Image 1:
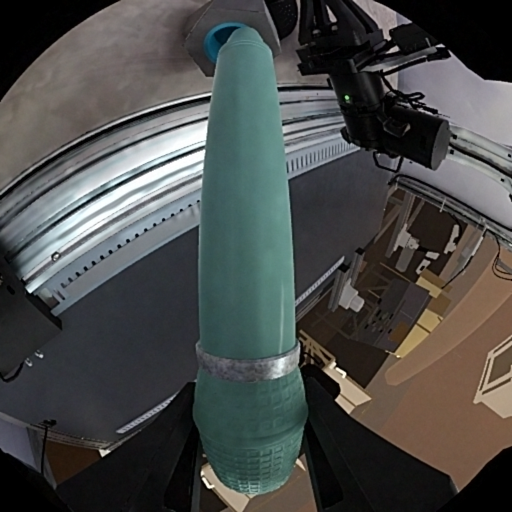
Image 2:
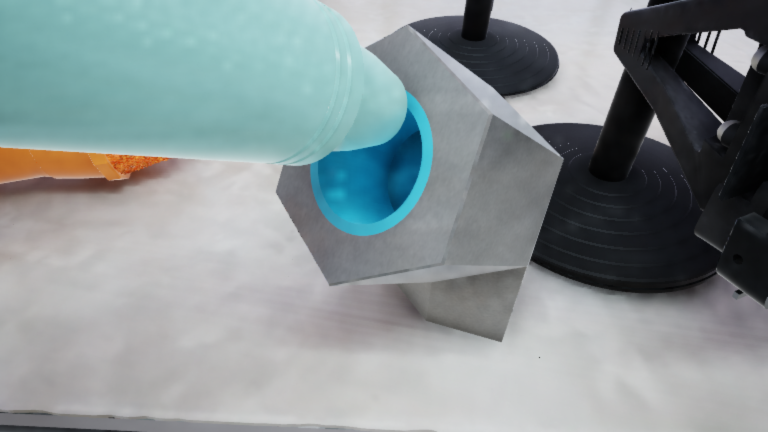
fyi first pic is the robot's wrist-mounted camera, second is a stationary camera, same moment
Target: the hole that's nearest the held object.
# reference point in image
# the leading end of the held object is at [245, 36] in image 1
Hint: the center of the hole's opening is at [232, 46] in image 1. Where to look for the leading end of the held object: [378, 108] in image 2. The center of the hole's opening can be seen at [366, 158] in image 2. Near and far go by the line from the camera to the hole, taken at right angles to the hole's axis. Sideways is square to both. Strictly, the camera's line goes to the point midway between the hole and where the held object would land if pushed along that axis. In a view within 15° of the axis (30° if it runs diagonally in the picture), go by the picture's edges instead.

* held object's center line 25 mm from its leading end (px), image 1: [244, 56]
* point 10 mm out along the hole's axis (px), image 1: [231, 51]
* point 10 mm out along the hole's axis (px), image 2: [338, 150]
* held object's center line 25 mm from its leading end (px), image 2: [305, 87]
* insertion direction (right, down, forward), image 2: [0.59, 0.09, 0.81]
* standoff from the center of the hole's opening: 0.3 cm
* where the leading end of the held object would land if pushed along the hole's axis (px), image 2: [385, 112]
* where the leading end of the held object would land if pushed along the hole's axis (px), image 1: [245, 35]
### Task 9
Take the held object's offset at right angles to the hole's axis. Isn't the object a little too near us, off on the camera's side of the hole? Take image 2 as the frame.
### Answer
Yes
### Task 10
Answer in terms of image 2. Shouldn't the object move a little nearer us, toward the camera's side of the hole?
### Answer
No
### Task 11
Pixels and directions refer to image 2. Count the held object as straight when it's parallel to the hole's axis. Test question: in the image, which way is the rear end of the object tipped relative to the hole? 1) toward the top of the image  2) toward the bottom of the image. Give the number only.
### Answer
2
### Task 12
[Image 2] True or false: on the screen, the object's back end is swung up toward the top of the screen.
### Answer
False
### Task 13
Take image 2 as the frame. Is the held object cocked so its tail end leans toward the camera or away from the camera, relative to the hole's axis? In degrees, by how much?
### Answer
6° toward
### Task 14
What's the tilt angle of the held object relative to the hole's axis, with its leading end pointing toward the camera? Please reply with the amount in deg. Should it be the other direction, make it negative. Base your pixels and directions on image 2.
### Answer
-6
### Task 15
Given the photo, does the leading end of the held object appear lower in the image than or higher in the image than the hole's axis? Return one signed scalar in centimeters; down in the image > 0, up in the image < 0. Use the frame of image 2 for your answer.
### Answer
-1.2
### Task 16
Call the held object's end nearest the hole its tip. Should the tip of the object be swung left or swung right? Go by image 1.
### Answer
It should be swung right.
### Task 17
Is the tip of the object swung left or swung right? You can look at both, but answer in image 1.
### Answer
It's swung left.
